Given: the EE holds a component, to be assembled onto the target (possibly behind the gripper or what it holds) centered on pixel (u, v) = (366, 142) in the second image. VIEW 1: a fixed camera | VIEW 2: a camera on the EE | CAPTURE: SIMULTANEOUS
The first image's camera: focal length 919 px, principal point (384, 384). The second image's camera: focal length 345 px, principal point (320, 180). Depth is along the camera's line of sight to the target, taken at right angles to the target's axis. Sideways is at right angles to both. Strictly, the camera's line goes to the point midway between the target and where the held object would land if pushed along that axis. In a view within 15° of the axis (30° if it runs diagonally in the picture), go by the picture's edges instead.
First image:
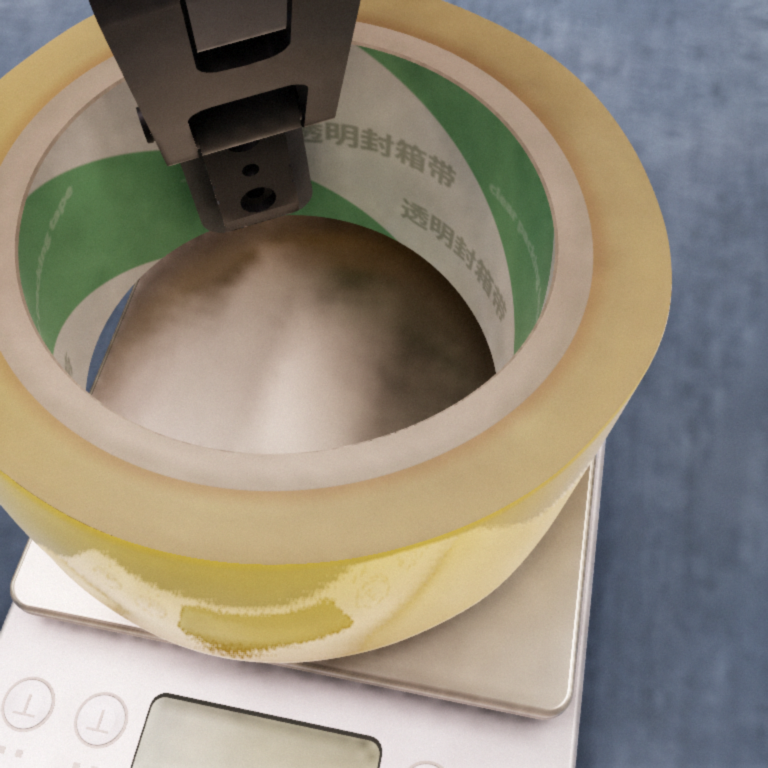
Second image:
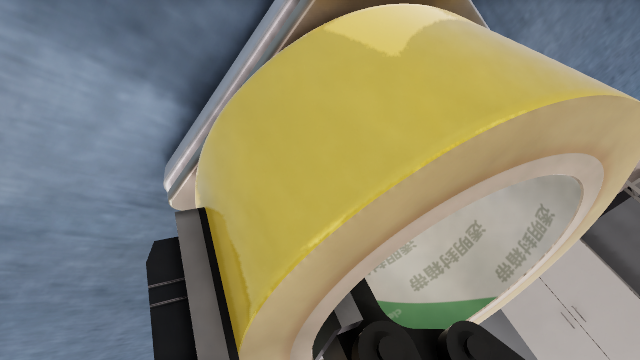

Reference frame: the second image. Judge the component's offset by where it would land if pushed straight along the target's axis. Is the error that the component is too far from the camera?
Yes
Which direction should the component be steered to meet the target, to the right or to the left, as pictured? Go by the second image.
It should be steered to the right.
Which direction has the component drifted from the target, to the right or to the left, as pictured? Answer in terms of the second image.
It has drifted to the left.
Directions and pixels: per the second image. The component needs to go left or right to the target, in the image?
Right
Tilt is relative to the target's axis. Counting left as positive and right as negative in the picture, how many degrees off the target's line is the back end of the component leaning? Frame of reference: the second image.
-4.2°
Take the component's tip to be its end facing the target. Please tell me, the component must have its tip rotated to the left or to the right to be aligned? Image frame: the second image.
To the right.
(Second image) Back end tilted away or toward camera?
toward
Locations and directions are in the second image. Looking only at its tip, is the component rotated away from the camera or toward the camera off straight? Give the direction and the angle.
Away from the camera, 3.2°
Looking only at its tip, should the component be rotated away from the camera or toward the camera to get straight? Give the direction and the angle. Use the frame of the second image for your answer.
Toward the camera, 3.2°
